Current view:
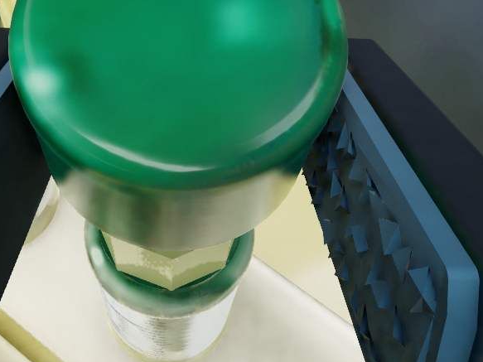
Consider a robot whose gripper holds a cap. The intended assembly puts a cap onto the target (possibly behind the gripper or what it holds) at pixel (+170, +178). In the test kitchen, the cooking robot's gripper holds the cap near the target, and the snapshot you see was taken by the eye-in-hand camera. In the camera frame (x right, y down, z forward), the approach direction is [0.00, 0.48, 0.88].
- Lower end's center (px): (174, 123)
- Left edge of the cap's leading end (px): (43, 121)
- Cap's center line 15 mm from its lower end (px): (177, 63)
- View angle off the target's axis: 23.6°
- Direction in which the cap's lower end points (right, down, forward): [-0.01, 0.45, 0.89]
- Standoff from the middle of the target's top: 31.8 mm
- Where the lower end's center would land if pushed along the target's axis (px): (172, 211)
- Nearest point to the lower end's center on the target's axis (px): (171, 83)
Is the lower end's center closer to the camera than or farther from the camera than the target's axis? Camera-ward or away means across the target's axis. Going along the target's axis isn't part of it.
Closer
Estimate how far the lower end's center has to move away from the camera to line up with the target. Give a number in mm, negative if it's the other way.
6.1
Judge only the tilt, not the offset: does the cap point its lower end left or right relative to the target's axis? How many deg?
0.5° left
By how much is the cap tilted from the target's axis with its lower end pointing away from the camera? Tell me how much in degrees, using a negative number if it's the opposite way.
1.6
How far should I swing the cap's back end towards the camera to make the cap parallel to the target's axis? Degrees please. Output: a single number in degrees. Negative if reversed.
-1.6
